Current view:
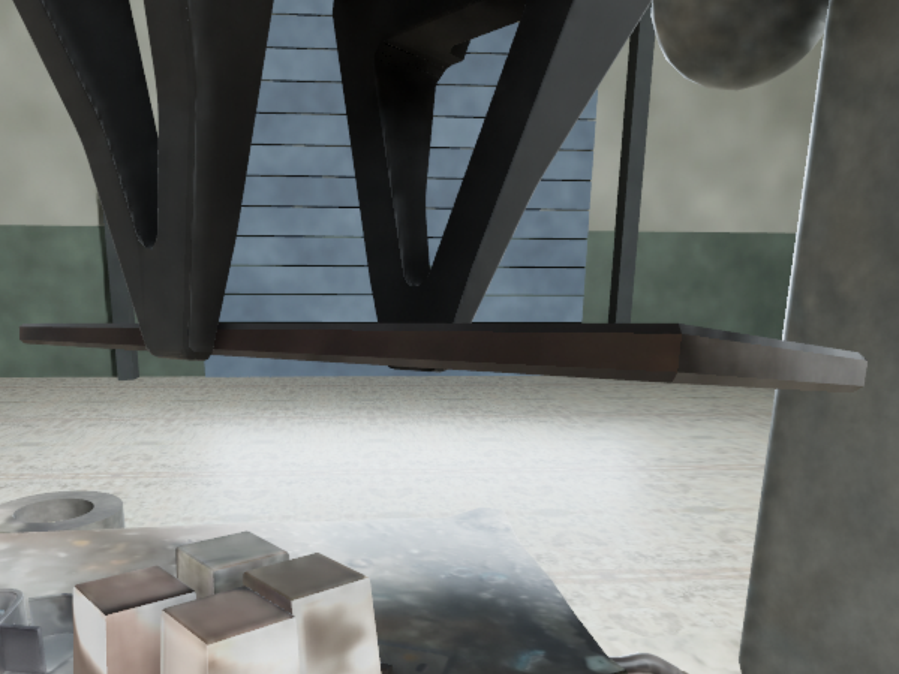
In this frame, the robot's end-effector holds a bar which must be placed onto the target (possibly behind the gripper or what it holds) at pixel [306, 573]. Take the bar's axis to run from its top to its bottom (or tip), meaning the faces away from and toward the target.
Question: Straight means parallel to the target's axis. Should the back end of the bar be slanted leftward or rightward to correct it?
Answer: It should be slanted leftward.

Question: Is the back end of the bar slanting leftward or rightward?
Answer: It slants rightward.

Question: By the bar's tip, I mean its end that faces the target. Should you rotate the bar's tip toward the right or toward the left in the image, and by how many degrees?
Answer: Toward the right, 4°

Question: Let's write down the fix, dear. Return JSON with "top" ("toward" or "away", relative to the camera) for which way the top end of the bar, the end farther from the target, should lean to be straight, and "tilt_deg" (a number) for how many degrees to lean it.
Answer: {"top": "toward", "tilt_deg": 7}

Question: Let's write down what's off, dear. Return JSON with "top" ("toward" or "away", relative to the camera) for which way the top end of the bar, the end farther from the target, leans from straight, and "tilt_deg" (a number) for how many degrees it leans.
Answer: {"top": "away", "tilt_deg": 7}

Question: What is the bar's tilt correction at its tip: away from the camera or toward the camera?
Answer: The tip needs 7° away from the camera.

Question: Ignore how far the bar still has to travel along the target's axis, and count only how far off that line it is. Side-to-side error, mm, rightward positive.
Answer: 1 mm

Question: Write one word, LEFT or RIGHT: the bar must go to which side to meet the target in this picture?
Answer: LEFT

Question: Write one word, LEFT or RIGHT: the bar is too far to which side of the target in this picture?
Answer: RIGHT

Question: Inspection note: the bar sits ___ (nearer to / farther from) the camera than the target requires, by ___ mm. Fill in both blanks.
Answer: Nearer to, 2 mm

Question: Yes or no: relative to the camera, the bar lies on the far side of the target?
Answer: No
